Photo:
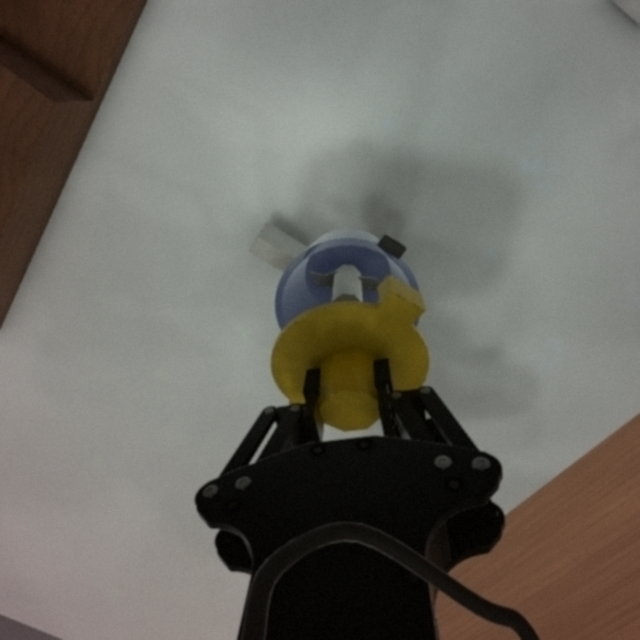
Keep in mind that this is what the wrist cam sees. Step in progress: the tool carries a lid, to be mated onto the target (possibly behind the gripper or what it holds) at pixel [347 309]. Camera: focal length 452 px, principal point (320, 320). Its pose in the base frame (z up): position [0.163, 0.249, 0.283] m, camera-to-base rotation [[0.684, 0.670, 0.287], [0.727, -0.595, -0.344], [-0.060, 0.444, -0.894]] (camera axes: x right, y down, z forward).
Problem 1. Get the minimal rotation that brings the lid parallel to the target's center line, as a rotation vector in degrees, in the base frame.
[-7, -10, 0]
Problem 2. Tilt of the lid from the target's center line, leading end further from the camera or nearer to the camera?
nearer
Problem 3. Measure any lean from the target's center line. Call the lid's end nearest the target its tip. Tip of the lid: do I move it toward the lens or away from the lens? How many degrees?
Away from the lens, 12°
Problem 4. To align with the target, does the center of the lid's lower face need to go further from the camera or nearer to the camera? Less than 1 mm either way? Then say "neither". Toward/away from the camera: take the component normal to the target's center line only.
nearer
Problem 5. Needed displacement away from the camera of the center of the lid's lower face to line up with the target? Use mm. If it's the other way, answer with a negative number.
-15.6
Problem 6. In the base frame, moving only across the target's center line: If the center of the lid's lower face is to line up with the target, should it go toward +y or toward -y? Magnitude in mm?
9.9 mm +y
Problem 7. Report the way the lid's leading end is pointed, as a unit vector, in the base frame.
[-0.18, 0.12, -0.98]
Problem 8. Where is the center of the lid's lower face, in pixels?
(348, 350)
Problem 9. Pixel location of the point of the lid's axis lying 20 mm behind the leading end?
(349, 382)
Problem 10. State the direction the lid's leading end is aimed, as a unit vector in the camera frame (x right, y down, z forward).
[0.03, -0.62, 0.78]
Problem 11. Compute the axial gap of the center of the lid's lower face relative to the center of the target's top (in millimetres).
10.6
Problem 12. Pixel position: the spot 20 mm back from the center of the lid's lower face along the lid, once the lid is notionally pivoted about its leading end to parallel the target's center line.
(348, 374)
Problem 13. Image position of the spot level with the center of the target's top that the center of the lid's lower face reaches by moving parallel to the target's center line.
(348, 339)
